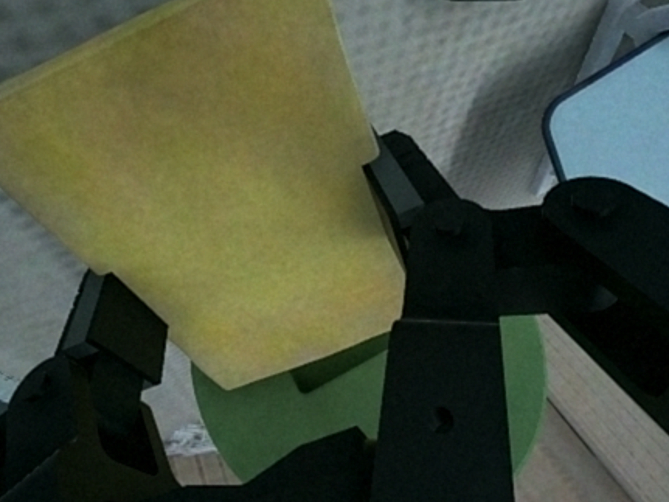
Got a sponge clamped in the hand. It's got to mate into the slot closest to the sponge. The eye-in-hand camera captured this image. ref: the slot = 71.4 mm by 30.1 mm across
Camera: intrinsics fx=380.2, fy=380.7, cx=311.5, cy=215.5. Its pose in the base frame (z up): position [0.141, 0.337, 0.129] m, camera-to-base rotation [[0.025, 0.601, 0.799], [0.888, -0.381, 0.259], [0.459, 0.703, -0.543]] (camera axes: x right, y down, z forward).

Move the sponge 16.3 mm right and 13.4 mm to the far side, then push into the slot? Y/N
No. Swing the sponge's tail end 22 degrees right and 11 degrees to the near side, pivoting on its leading end. Roll it 15 degrees counterclockwise, as seen from its tail end. Then make that move, and slide it straight in.

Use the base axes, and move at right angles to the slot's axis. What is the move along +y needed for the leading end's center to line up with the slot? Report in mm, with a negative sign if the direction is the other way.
+21.0

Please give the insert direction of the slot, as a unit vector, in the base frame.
[1.00, 0.00, 0.00]

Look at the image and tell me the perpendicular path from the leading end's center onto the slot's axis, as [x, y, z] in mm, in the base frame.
[0.0, 21.0, -1.3]

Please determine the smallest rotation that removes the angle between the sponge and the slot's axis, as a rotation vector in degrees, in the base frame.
[0, 21, -12]

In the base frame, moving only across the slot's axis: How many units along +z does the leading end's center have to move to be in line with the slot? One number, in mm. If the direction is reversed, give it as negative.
-1.3

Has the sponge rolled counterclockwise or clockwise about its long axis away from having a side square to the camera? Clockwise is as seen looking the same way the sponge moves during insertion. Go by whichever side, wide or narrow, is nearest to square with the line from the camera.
Clockwise
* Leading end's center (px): x=318, y=322
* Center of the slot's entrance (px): x=363, y=318
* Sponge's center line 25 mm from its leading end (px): x=289, y=276
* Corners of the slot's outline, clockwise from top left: x=268, y=326, x=412, y=254, x=456, y=310, x=301, y=398
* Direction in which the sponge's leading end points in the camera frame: [0.36, 0.72, 0.59]
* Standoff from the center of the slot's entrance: 24.1 mm
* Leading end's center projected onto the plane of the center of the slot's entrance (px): x=319, y=345
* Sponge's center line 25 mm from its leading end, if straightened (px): x=317, y=289
